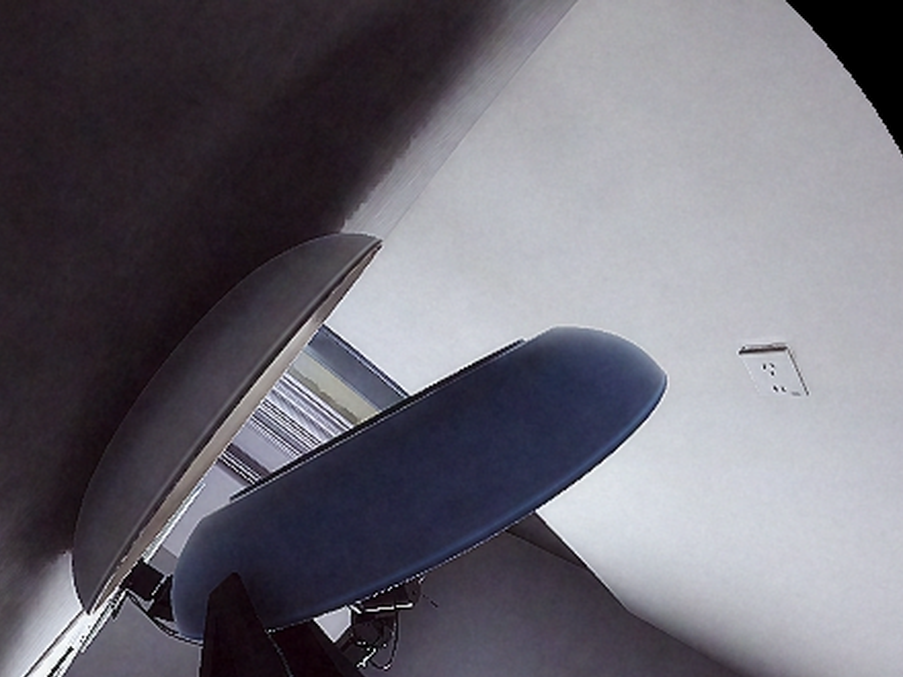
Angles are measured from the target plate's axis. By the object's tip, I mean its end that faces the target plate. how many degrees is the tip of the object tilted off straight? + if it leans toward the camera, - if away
-9°

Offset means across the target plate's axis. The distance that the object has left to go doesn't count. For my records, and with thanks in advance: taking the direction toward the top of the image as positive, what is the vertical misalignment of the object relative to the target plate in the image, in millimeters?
+37.7 mm

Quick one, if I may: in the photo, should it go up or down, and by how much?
Down, 37.7 mm

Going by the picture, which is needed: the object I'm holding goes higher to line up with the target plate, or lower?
lower

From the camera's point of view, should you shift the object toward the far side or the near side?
The far side

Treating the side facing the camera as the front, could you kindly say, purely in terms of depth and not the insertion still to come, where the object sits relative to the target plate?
In front of it

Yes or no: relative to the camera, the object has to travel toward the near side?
No

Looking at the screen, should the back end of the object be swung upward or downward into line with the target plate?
upward

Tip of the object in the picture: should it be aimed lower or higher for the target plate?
lower
